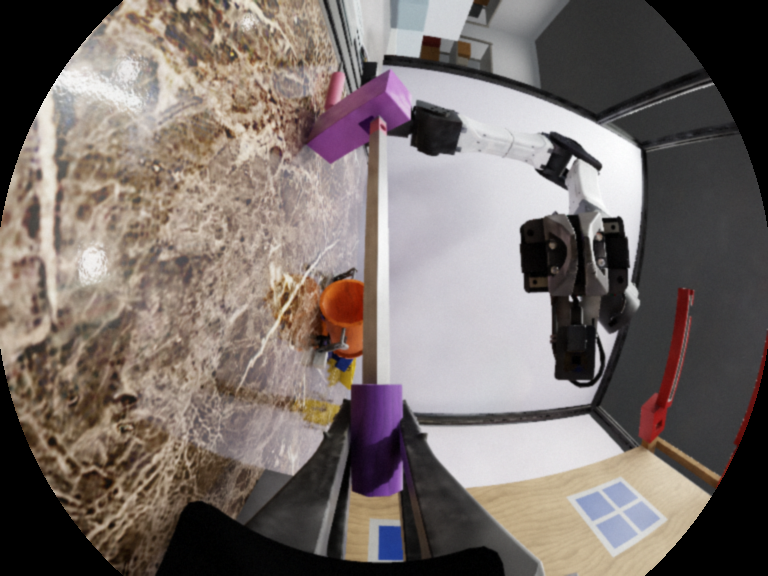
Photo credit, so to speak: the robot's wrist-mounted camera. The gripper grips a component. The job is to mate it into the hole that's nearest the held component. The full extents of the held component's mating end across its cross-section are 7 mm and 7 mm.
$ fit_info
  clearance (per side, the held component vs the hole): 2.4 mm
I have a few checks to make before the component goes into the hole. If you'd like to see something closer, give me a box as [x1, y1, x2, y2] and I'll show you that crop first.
[350, 50, 450, 150]
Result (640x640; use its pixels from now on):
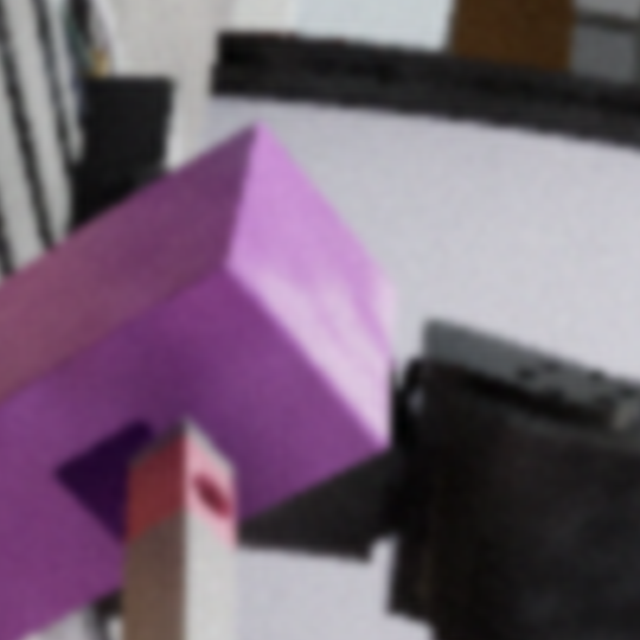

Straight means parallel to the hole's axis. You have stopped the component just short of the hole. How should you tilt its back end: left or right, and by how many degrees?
Left, 5.4°

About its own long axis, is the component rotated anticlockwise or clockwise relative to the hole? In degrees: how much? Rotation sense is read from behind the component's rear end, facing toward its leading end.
Can't tell exactly from this view: probably between 10.0° clockwise and 17.0° anticlockwise. A closer look or another angle would help.

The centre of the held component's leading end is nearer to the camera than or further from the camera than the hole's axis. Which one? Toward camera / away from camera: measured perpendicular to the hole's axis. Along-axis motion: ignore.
Nearer

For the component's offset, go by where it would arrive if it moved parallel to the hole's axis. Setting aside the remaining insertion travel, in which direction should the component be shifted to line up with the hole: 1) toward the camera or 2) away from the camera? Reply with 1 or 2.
2

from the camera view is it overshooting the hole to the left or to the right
to the right

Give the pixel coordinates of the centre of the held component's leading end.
(181, 432)

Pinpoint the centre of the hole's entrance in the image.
(131, 483)

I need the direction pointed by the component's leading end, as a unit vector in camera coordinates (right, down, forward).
[0.00, -0.93, 0.36]

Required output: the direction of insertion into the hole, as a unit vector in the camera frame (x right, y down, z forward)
[0.09, -0.93, 0.36]

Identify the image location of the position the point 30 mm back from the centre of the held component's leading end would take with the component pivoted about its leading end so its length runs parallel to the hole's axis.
(143, 617)

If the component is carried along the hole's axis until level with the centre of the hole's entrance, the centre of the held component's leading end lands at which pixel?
(184, 420)
